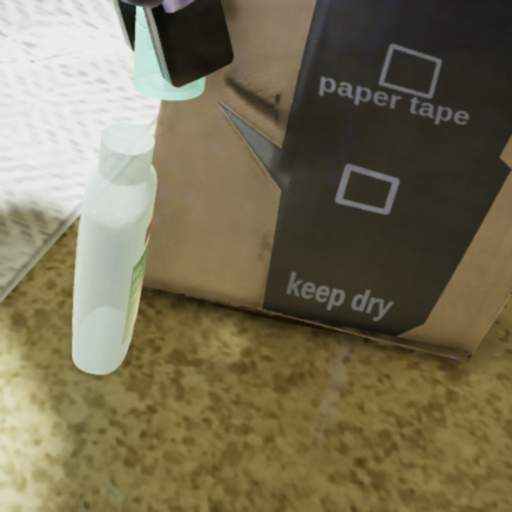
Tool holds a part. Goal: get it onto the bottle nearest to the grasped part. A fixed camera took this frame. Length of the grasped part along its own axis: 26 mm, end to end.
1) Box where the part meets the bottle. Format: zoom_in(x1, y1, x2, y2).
zoom_in(50, 30, 270, 250)
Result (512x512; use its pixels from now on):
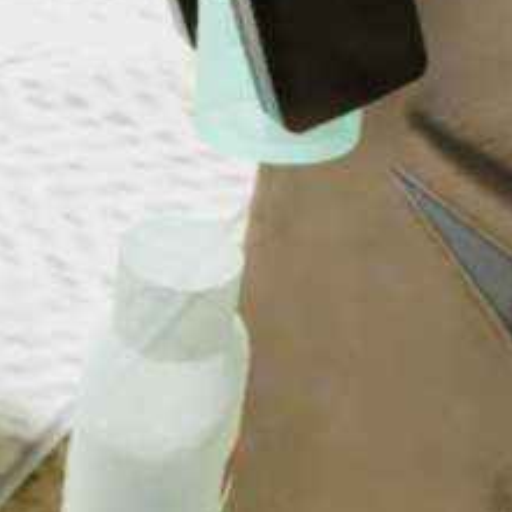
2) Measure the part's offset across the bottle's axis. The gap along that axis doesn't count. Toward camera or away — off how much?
2 mm away from the camera.
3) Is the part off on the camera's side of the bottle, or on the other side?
the other side
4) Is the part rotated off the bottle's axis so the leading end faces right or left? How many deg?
5 degrees right
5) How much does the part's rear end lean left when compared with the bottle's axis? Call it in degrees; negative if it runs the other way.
+5
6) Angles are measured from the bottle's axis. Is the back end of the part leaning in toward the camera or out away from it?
away
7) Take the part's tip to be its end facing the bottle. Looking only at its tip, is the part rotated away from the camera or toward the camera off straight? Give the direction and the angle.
Toward the camera, 11°
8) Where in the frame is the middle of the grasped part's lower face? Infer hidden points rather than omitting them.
(277, 131)
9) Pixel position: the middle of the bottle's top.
(181, 252)
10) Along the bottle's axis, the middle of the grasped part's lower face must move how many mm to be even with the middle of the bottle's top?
21 mm
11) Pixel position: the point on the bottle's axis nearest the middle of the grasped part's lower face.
(197, 128)
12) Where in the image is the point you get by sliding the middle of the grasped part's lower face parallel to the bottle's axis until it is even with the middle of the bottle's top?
(258, 254)
